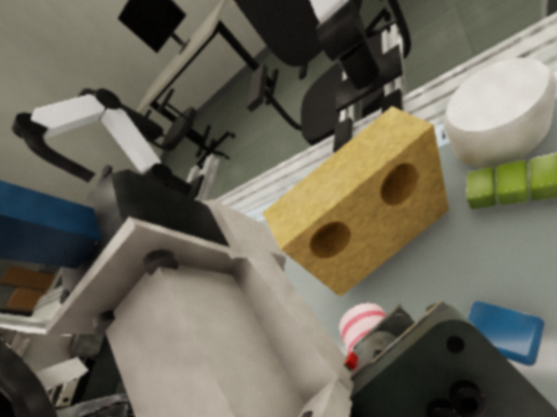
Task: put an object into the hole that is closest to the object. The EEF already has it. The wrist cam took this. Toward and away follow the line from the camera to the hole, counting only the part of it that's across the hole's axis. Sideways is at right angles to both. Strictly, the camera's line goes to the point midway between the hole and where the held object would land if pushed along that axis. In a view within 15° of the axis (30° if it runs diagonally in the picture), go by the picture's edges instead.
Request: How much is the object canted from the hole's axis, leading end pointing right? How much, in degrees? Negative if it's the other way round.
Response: 5
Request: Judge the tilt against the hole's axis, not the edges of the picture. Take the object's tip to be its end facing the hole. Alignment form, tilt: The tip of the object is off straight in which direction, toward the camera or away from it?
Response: The tip is off straight by 14° away from the camera.
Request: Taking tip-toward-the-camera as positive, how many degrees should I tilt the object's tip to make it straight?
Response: 14 degrees
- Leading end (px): (361, 319)
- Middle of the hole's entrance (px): (330, 240)
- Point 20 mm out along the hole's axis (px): (341, 255)
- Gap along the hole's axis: 75.0 mm
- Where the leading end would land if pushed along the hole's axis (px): (318, 252)
